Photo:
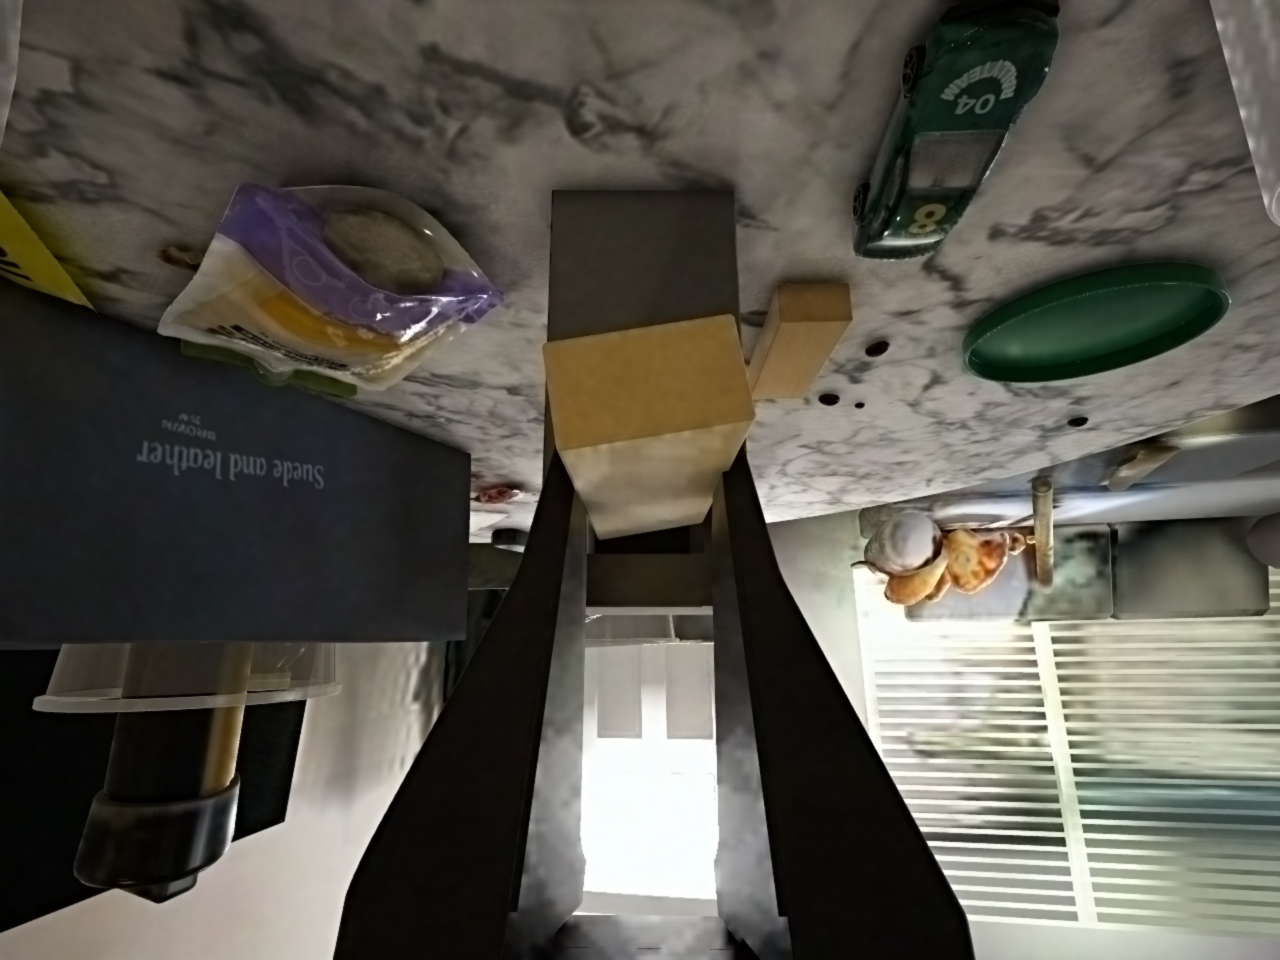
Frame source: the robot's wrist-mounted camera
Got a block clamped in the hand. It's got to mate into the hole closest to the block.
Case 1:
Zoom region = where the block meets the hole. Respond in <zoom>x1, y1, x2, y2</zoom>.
<zoom>480, 320, 780, 620</zoom>
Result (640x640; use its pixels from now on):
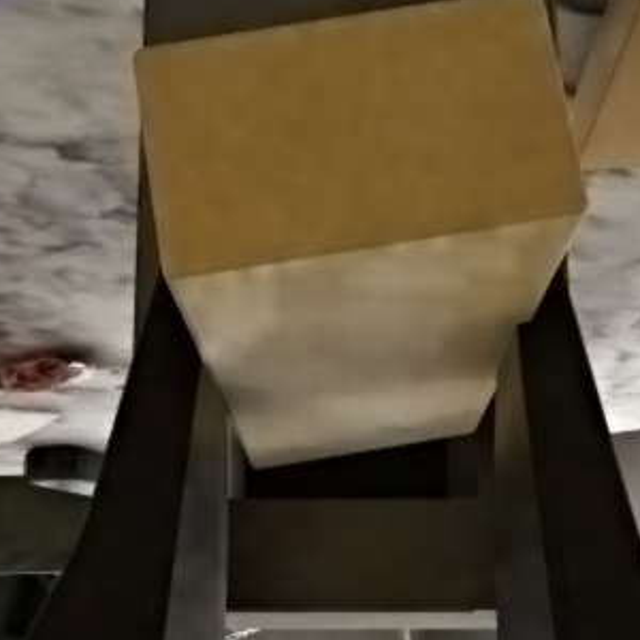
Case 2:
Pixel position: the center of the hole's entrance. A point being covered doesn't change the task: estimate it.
(351, 419)
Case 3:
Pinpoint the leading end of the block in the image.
(353, 387)
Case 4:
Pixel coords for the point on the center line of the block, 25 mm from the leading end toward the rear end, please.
(354, 332)
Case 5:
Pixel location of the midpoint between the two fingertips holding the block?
(372, 254)
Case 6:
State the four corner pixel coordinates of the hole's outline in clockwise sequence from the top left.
(227, 342), (474, 342), (478, 498), (225, 498)
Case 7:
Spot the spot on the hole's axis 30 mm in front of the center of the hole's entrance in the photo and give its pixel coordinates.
(358, 358)
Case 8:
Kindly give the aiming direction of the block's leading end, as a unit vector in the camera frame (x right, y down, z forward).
[0.01, 0.24, 0.97]
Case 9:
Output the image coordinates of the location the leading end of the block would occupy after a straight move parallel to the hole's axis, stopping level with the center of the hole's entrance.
(352, 392)
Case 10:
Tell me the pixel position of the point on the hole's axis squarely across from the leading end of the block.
(352, 414)
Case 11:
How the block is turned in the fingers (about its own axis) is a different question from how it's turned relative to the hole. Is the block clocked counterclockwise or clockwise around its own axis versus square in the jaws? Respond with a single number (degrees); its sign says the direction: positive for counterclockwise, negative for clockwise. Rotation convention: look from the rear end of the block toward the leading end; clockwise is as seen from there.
10
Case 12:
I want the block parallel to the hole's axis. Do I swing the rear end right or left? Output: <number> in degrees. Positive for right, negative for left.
1
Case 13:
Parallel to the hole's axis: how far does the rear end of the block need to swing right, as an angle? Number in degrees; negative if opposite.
1
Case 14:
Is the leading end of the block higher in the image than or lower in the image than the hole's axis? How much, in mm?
higher, 3.1 mm
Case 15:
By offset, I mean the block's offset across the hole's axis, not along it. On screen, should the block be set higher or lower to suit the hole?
lower
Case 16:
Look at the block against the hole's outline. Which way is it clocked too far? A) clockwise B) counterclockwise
B
